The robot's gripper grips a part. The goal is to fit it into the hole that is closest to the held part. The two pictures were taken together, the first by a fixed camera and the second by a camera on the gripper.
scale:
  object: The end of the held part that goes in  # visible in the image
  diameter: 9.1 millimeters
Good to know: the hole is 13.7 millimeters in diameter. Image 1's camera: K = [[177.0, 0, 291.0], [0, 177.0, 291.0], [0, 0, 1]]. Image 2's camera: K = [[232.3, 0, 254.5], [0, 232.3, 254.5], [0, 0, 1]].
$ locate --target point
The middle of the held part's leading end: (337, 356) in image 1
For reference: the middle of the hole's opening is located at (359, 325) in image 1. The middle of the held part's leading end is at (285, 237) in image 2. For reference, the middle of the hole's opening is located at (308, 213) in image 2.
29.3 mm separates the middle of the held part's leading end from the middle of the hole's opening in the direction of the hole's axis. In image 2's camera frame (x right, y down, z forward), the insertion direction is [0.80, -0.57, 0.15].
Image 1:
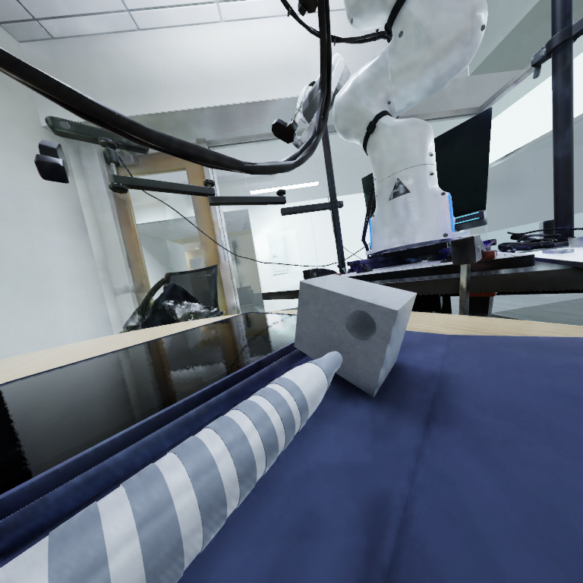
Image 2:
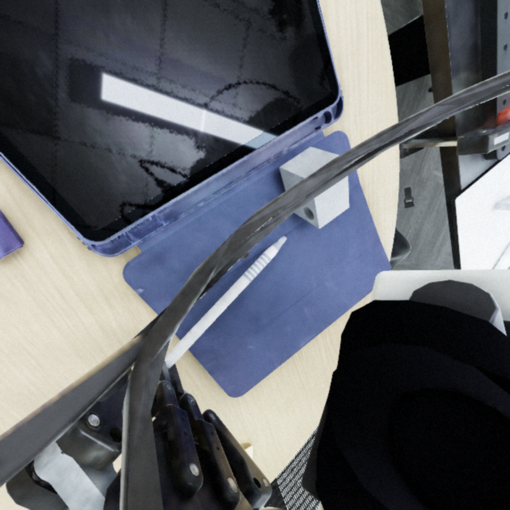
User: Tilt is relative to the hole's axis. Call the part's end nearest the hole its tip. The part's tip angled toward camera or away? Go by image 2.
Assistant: away
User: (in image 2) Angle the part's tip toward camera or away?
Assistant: toward
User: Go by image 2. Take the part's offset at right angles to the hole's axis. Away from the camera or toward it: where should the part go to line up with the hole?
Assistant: Toward it
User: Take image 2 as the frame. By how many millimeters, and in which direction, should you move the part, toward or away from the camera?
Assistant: 2.6 mm toward the camera
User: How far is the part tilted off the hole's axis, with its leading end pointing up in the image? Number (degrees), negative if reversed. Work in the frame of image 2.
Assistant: +11
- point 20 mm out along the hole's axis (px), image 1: (336, 342)
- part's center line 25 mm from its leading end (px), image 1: (285, 404)
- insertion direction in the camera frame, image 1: [0.69, -0.17, 0.70]
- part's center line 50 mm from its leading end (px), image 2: (246, 278)
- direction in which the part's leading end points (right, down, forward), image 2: [0.68, -0.71, 0.18]
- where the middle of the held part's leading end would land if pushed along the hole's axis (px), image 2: (311, 218)
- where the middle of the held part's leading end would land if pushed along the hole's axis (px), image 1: (373, 326)
